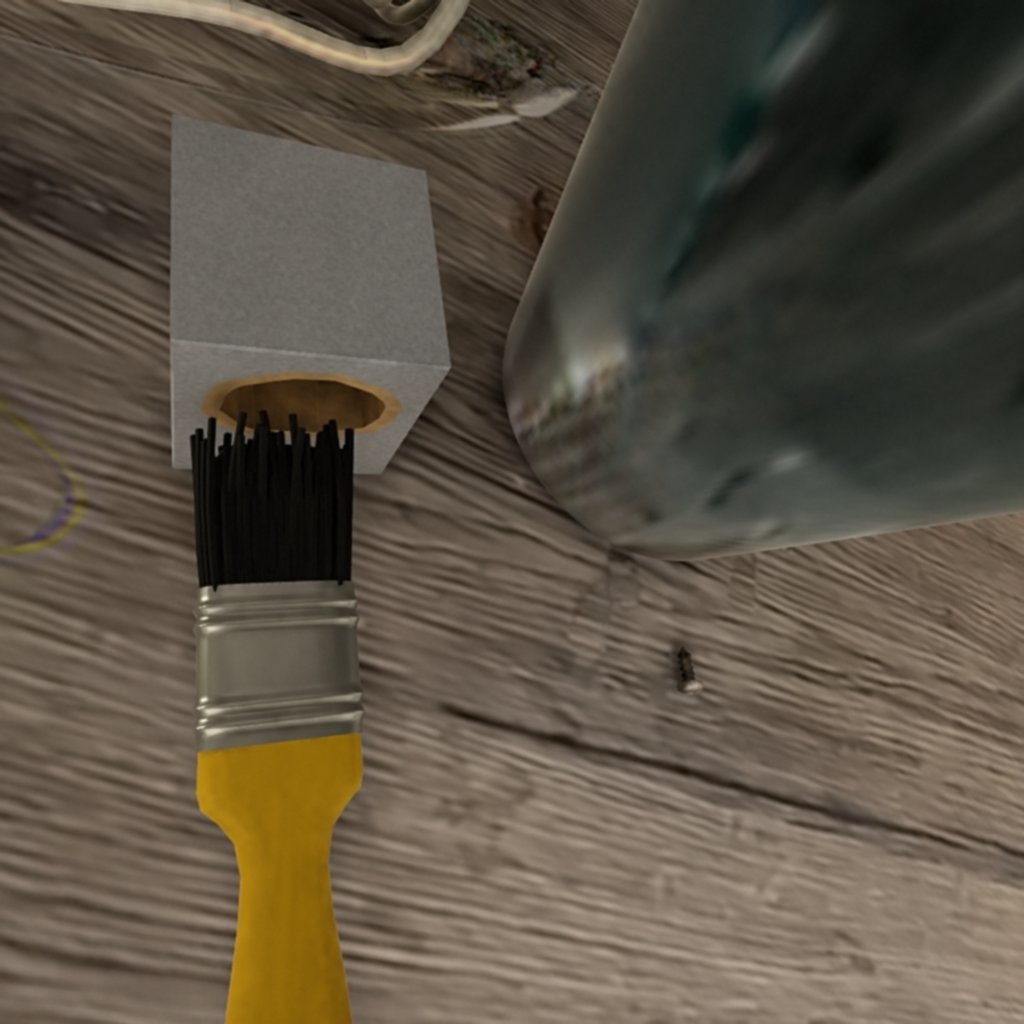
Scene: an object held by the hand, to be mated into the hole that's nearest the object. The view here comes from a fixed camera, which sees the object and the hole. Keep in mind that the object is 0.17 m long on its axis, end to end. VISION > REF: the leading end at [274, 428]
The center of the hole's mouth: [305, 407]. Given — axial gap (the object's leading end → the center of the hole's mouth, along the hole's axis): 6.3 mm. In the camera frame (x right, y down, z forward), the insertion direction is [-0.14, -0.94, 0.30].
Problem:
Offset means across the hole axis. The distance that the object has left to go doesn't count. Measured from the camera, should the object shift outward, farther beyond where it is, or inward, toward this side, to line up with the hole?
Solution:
Outward
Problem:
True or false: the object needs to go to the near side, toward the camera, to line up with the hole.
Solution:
False
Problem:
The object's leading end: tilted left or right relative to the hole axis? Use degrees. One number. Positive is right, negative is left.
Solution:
1
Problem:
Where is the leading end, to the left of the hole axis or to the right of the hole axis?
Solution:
left
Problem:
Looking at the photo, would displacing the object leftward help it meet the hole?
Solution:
No
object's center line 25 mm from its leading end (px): [277, 555]
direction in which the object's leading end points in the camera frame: [-0.13, -0.94, 0.30]
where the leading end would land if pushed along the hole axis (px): [273, 398]
